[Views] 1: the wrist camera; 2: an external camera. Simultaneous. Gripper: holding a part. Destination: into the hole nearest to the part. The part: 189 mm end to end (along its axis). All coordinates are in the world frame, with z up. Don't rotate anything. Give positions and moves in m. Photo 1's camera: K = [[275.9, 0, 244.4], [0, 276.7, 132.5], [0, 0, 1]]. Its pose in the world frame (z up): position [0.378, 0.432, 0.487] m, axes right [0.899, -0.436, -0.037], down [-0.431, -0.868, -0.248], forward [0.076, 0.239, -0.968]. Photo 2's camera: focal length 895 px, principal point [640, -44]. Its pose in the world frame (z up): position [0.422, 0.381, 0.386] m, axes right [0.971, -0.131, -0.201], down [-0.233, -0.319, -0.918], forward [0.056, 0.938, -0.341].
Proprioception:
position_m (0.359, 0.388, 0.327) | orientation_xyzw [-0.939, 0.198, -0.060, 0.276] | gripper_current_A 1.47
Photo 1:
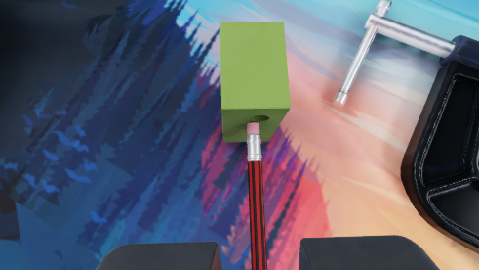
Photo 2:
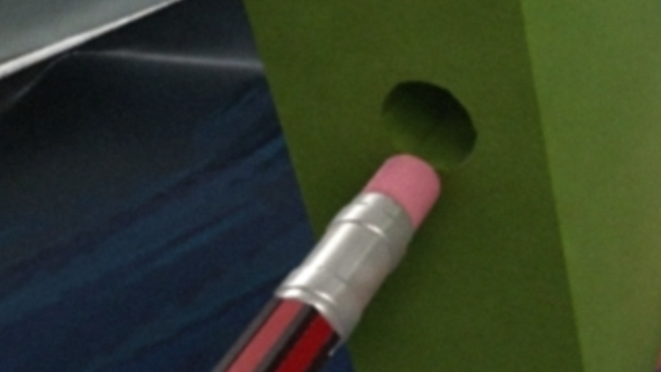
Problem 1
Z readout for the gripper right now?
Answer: 0.327
